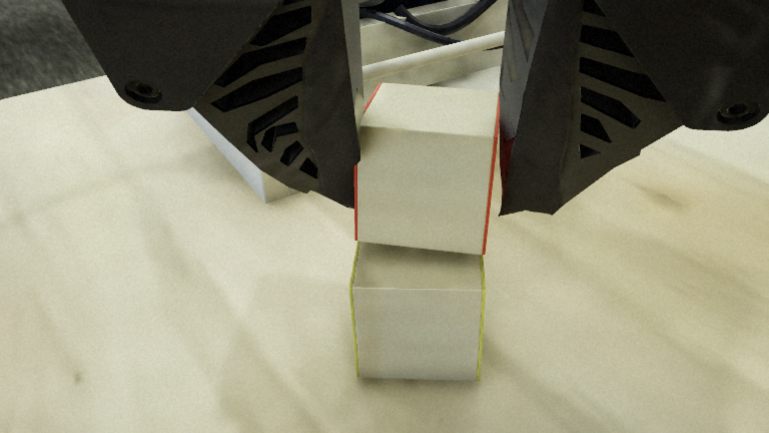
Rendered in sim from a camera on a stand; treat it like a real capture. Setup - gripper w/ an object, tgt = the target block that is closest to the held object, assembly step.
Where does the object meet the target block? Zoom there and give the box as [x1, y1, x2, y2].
[270, 80, 540, 350]
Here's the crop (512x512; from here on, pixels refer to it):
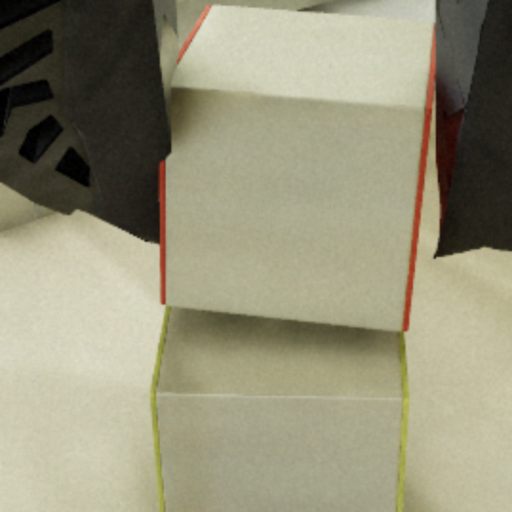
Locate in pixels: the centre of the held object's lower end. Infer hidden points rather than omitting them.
[297, 261]
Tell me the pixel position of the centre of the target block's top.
[282, 321]
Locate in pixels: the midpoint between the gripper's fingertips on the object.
[300, 156]
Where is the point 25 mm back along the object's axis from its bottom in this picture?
[307, 81]
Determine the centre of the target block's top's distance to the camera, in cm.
15.8 cm
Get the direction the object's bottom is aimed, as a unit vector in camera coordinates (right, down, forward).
[-0.02, 0.87, 0.50]
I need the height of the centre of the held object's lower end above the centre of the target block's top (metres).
0.003 m
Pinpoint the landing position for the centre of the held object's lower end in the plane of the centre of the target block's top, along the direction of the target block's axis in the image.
[297, 278]
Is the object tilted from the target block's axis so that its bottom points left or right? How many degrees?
Left, 2.8 degrees
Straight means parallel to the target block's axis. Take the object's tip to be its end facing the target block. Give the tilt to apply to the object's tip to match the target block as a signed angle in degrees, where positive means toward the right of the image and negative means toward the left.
+2.8°
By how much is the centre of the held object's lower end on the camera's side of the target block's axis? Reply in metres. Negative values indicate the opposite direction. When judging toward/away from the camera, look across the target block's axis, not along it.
-0.009
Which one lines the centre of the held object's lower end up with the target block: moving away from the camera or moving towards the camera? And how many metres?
Towards, 0.009 m
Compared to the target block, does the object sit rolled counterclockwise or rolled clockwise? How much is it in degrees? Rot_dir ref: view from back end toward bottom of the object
Clockwise, 6.1 degrees
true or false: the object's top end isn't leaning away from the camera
false
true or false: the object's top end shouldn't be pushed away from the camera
true
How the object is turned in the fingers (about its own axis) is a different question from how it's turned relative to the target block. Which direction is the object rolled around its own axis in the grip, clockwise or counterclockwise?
Clockwise
